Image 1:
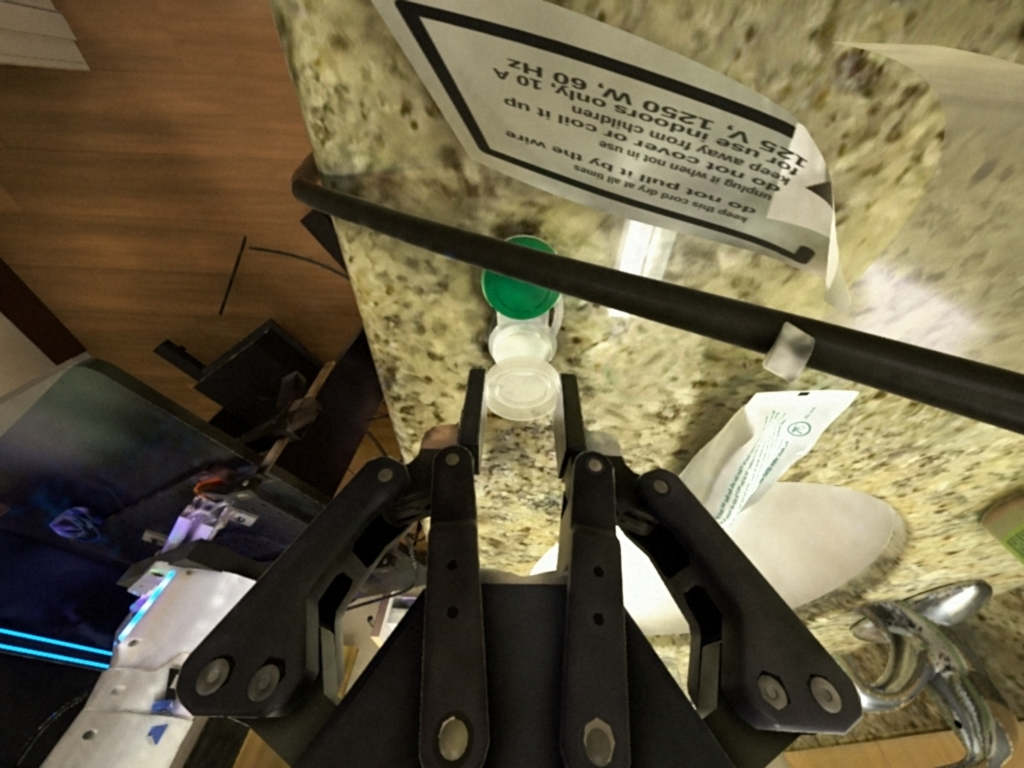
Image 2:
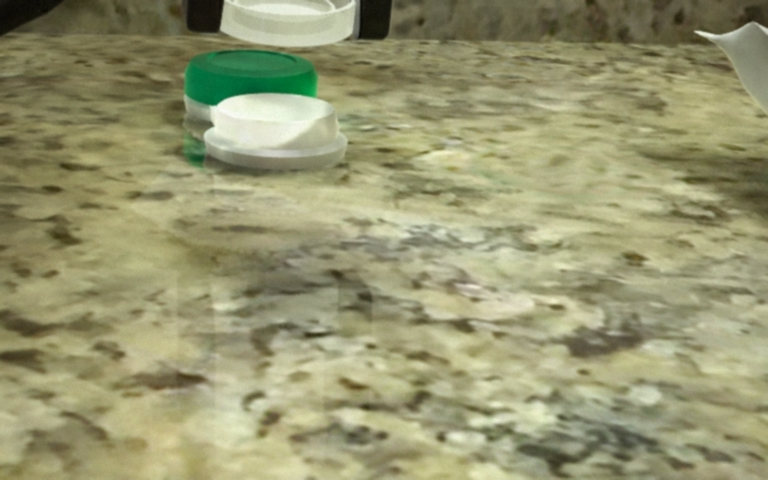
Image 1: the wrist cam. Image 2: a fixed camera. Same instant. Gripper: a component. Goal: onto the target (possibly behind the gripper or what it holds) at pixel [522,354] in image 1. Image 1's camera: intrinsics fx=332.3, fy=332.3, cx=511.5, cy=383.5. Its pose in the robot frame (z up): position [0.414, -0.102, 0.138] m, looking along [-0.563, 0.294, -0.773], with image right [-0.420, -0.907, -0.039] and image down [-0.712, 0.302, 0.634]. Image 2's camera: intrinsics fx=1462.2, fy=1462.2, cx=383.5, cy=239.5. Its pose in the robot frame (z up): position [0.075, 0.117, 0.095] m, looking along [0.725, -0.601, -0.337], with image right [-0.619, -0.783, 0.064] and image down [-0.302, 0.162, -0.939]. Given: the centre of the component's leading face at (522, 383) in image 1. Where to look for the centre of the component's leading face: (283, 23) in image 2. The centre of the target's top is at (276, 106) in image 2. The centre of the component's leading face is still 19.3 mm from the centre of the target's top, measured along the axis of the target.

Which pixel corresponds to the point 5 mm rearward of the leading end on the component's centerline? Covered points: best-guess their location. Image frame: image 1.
(522, 392)
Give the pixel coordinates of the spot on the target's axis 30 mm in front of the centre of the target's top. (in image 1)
(521, 397)
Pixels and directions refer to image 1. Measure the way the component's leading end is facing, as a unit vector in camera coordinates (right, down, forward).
[0.04, -0.72, 0.70]
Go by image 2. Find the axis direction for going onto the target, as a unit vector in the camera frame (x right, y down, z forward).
[-0.06, 0.94, 0.34]
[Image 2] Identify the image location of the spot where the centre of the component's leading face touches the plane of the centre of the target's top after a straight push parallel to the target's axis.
(279, 108)
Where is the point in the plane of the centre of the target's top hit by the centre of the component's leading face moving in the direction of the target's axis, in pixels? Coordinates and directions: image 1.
(522, 357)
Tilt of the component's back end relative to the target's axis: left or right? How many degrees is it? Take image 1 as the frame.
0°
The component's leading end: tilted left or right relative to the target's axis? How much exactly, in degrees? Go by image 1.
0°
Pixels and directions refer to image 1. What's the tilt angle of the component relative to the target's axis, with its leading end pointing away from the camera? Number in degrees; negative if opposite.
-6
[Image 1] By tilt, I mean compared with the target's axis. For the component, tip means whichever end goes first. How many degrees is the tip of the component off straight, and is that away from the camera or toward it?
6°, toward the camera
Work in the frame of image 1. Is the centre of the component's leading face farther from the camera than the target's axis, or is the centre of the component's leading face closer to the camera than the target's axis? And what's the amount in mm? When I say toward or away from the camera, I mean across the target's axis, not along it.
2 mm farther
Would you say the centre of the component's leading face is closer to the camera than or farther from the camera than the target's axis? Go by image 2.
Closer
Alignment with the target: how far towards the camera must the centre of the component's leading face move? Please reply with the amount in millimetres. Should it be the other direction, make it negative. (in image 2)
-2
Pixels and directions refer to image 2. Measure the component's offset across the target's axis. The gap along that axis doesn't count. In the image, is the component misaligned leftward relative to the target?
No
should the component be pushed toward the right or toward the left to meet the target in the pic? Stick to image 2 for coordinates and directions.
toward the left
